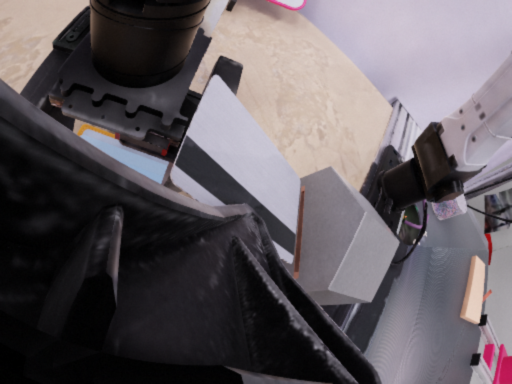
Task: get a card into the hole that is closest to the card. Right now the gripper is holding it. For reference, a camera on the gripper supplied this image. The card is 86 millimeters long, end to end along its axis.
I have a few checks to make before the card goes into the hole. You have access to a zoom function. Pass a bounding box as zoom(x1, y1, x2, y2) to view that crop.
zoom(90, 70, 380, 360)
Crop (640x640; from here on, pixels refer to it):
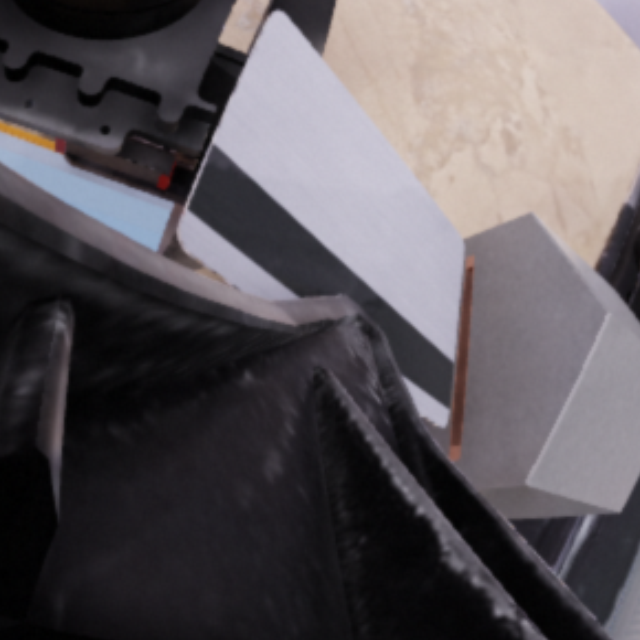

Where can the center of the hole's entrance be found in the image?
x=463, y=351

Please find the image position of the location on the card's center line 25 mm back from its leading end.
x=410, y=283

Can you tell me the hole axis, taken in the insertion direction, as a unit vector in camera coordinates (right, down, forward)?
[0.72, 0.43, 0.55]

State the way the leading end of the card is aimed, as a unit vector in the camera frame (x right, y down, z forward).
[0.52, 0.49, 0.69]

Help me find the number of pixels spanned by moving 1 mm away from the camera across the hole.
2.4

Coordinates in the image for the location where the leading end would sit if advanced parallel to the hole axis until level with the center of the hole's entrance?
x=495, y=352

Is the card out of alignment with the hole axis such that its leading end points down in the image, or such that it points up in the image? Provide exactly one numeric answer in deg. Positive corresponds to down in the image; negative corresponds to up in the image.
9

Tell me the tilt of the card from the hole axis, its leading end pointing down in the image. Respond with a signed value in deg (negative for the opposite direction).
9

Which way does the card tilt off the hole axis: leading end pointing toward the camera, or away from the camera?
Away

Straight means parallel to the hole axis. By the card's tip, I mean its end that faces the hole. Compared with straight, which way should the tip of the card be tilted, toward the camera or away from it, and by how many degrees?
Toward the camera, 12°

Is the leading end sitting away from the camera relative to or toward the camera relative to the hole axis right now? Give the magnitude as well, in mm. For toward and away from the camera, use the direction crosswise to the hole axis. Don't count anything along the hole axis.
11.2 mm toward

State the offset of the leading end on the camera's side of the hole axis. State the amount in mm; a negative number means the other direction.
11.2
